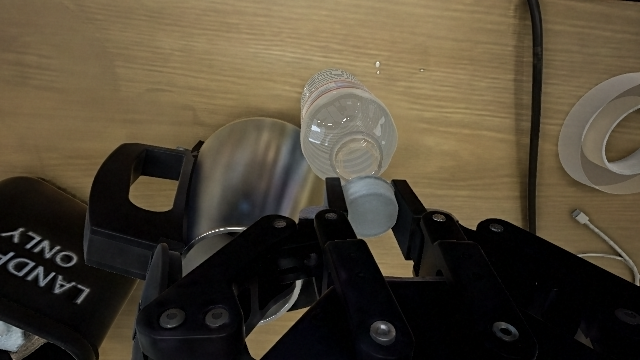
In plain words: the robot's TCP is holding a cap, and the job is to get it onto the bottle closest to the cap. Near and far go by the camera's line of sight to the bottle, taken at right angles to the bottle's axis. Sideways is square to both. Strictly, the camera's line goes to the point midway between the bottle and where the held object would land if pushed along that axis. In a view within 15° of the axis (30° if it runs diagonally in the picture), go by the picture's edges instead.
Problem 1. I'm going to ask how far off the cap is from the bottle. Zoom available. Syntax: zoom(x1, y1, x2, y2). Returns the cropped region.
zoom(270, 100, 430, 260)
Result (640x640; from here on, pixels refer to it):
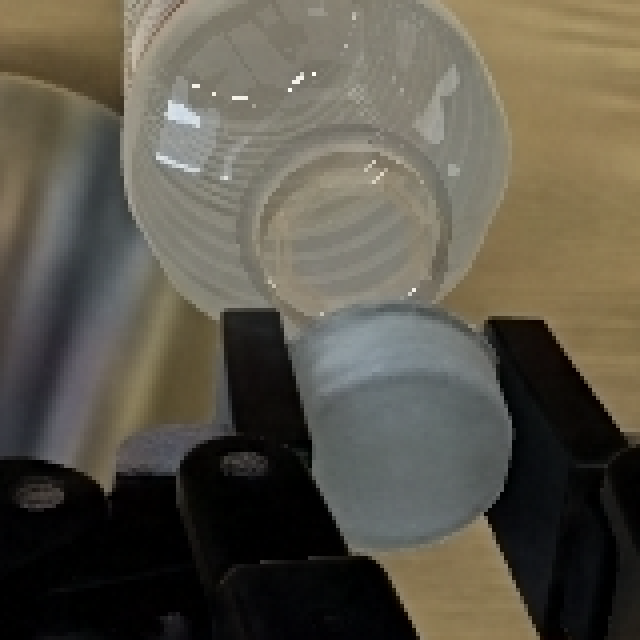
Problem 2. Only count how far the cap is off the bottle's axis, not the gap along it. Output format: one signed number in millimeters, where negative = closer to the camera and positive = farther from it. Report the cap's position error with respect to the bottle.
6.5
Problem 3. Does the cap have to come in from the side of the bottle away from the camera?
Yes
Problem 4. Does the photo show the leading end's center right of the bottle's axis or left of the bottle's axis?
Left
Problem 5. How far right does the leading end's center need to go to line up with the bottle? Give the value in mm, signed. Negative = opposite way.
3.7
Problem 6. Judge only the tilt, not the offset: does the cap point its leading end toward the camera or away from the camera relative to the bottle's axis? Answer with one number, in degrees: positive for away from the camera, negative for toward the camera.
-8
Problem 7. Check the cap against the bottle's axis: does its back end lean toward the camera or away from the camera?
Away
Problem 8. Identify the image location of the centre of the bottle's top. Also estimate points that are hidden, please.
(356, 257)
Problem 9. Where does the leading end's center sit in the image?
(381, 402)
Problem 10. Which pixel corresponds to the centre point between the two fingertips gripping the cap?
(372, 386)
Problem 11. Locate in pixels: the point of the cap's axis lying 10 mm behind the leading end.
(394, 454)
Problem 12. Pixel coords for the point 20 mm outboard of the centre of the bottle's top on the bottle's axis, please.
(380, 316)
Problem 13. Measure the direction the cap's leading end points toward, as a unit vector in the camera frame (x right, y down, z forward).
[-0.04, -0.53, 0.85]
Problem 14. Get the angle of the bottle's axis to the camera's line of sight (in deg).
22°
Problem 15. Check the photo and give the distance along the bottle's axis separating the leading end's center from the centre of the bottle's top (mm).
28.4 mm
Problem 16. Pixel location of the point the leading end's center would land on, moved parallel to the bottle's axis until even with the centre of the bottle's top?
(346, 309)
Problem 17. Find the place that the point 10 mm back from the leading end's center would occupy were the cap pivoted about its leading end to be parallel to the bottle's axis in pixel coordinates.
(395, 442)
